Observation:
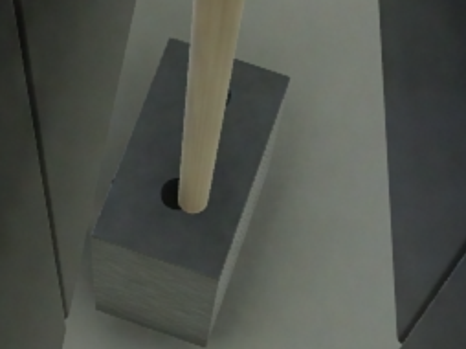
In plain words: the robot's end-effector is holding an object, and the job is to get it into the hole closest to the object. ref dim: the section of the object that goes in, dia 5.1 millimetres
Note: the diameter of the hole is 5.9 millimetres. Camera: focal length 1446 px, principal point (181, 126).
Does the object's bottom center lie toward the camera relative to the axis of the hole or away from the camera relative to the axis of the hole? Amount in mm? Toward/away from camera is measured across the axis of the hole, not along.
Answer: Toward, 4 mm

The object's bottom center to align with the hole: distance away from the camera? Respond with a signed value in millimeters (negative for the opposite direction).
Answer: 4

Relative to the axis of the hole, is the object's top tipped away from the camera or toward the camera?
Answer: Toward

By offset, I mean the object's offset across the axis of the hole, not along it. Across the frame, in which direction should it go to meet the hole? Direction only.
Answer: left

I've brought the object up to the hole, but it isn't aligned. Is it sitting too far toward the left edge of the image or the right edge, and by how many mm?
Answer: The right edge, 3 mm

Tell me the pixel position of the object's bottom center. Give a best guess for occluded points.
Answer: (192, 199)

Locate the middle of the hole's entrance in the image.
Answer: (177, 194)

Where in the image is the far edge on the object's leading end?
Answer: (194, 185)

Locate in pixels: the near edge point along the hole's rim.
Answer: (175, 210)

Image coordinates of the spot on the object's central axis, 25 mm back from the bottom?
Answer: (198, 158)

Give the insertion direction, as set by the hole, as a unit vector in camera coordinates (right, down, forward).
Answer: [-0.03, 0.39, 0.92]

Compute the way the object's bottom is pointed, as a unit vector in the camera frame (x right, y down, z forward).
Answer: [-0.03, 0.30, 0.95]

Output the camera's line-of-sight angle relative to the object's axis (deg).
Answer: 15 degrees

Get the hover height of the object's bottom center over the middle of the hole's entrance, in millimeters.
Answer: 9 mm

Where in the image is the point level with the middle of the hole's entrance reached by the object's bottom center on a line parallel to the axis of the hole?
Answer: (190, 218)

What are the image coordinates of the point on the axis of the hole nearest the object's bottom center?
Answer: (179, 174)

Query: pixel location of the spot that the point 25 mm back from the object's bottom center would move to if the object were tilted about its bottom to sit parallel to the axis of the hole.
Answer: (199, 142)
